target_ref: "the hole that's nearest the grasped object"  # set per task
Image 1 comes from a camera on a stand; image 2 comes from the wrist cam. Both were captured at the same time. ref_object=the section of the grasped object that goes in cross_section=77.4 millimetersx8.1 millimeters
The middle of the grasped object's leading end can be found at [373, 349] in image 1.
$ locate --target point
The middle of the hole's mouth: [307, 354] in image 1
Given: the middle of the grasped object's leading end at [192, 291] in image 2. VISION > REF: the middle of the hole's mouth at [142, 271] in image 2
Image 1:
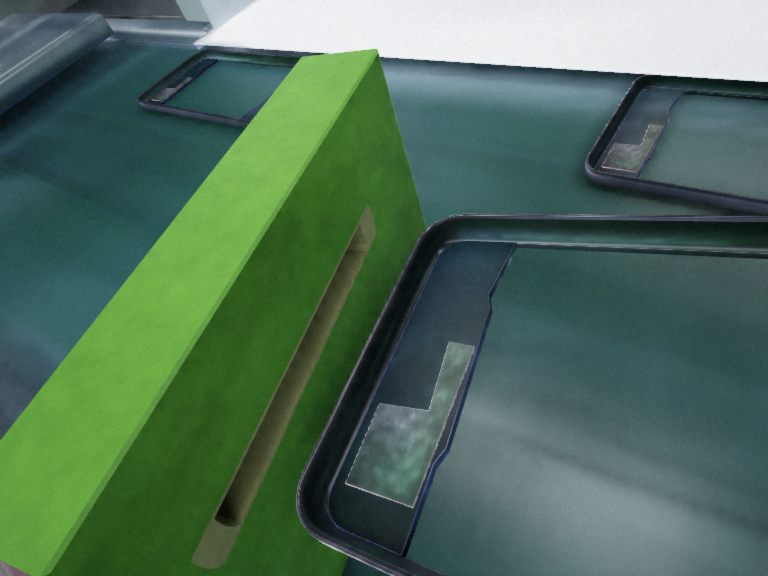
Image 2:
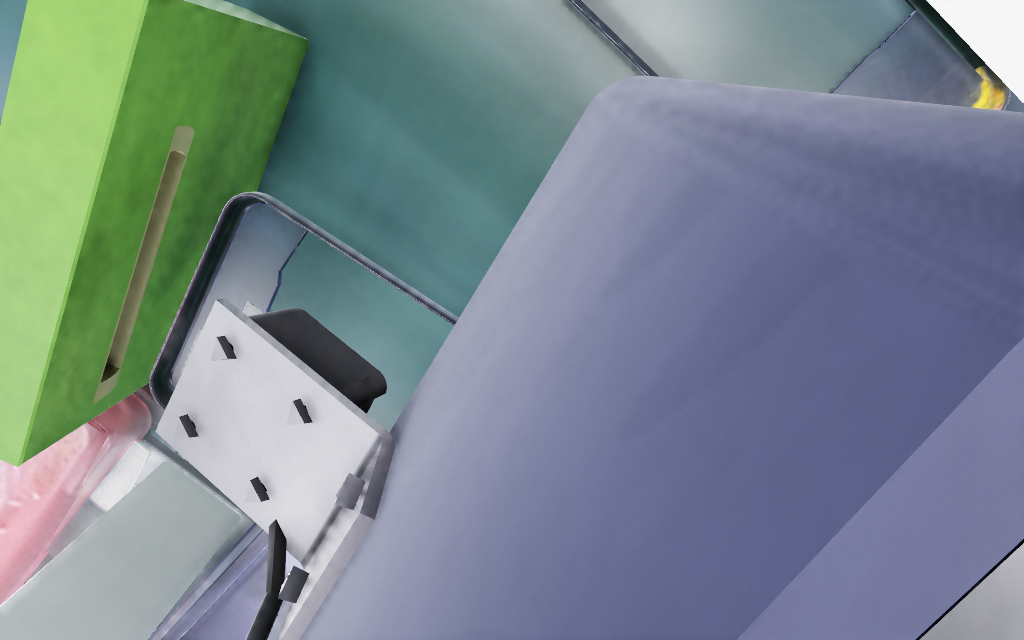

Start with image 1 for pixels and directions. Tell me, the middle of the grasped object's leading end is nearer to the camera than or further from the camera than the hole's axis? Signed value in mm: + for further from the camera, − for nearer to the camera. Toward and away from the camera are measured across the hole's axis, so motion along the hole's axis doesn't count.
-1.6
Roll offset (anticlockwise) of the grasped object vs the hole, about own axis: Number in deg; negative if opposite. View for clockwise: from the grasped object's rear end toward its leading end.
1
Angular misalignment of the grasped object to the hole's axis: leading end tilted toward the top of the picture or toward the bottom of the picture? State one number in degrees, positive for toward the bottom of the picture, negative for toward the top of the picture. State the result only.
-1
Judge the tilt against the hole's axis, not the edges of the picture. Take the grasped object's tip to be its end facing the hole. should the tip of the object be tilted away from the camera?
no
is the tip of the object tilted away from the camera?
yes
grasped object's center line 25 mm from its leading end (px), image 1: [480, 369]
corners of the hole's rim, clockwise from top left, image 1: [359, 224], [368, 246], [236, 532], [213, 519]
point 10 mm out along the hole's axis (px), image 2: [173, 285]
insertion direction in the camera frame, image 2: [-0.90, -0.43, -0.07]
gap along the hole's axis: 17.2 mm
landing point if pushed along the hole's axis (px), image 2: [138, 266]
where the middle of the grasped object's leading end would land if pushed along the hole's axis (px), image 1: [306, 339]
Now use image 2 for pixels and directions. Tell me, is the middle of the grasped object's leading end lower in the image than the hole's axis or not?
no
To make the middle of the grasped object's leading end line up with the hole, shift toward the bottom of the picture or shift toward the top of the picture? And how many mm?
0.8 mm down
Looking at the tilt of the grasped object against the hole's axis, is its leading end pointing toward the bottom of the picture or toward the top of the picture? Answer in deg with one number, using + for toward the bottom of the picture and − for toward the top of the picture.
-8
